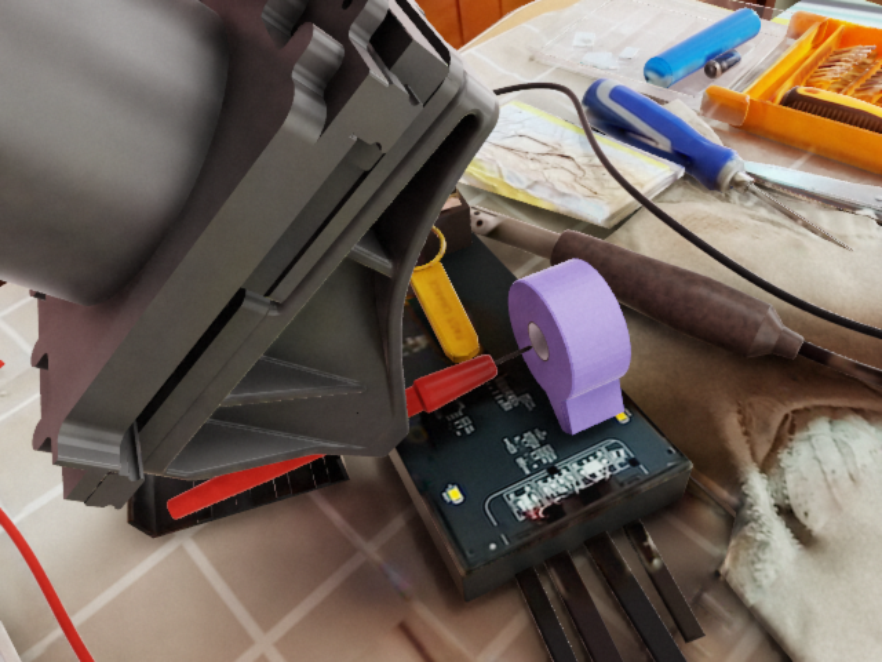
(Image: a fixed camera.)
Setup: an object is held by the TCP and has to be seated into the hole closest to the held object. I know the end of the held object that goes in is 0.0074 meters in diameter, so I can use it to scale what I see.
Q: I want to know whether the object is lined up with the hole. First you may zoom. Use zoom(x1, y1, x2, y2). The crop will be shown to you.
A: zoom(440, 280, 580, 420)
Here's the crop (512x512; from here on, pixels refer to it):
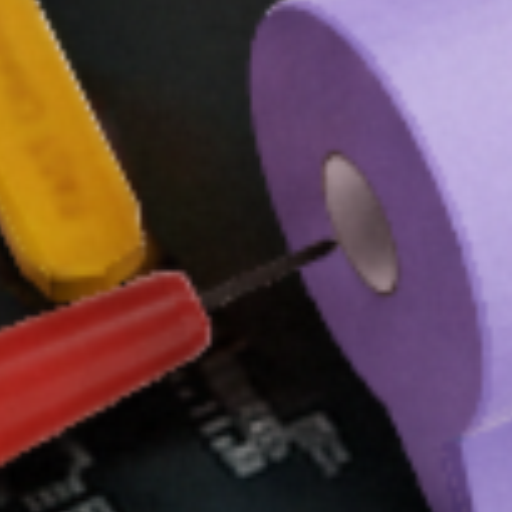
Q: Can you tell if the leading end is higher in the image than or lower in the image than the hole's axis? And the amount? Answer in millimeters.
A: 0.6 mm lower
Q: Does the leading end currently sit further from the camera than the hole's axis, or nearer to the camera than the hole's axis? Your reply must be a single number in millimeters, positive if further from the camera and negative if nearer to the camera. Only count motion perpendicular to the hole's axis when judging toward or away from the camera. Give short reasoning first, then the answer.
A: Leading end at (344, 238), hole at (359, 224)
Gap along the axis ≈ 1.0 mm
Pushed straight in, it lands at (355, 234)
Its miss has a component of 7.8 px further from the camera
Scale that way ≈ 4.32 px/mm
Offset = 7.8 / 4.32 = 1.8 mm
So: 1.8
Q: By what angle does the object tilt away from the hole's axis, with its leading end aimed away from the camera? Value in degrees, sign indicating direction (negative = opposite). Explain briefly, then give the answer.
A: If it were straight, the object would be seen about 70° from end-on
It's seen about 79° from end-on
Its tail end leans 79 - 70 = 9° further from the camera, so its leading end points nearer to the camera
So: -9
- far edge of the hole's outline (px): (337, 233)
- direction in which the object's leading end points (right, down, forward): [0.91, -0.41, 0.08]
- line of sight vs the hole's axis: 70°
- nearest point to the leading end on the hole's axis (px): (348, 228)
